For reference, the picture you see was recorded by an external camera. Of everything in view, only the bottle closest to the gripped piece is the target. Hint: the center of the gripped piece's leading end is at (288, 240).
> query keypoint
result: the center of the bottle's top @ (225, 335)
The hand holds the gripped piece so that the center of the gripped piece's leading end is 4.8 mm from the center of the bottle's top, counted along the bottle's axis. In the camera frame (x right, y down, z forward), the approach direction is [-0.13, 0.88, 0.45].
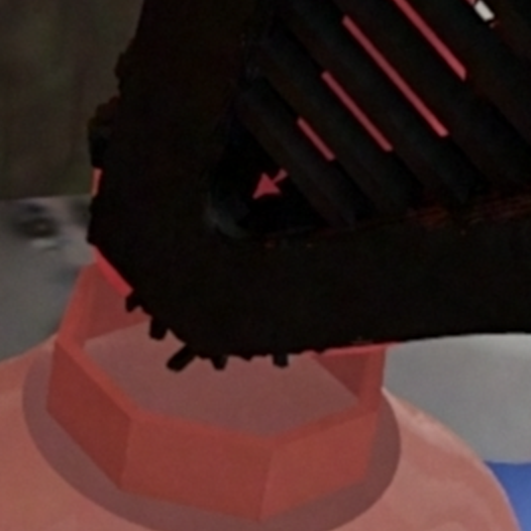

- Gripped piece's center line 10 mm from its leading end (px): (297, 145)
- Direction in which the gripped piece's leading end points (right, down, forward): [-0.05, 0.91, 0.41]
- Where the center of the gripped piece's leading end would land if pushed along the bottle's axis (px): (280, 283)
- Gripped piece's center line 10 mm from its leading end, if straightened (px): (306, 148)
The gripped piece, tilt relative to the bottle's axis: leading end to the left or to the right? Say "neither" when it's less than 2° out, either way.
Right
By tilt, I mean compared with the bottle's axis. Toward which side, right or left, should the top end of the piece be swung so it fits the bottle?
right
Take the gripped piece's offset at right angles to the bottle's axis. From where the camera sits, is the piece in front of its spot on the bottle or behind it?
behind
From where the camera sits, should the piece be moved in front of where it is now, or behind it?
in front
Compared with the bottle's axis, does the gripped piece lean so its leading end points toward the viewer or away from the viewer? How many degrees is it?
1.7° toward
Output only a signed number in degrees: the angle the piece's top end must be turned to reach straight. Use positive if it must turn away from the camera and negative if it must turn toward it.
-1.7
